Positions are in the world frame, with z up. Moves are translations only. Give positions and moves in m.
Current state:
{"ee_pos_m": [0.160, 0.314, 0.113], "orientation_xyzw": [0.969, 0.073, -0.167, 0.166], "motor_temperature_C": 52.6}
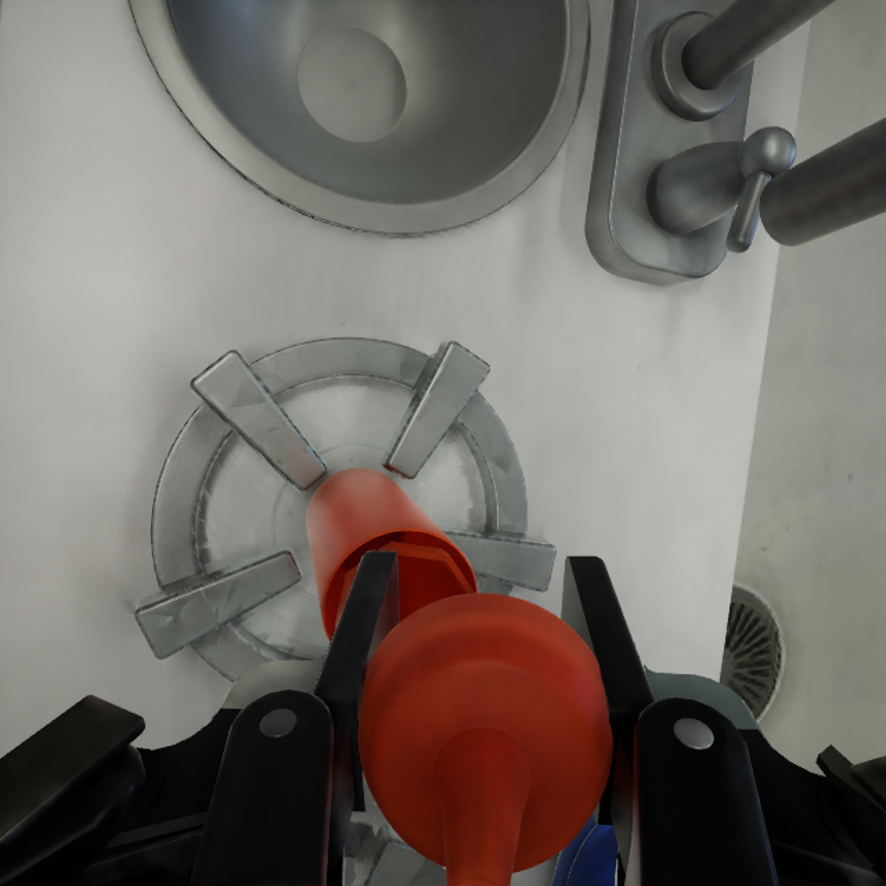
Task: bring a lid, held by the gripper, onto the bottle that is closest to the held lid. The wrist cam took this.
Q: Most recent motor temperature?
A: 52.6 C
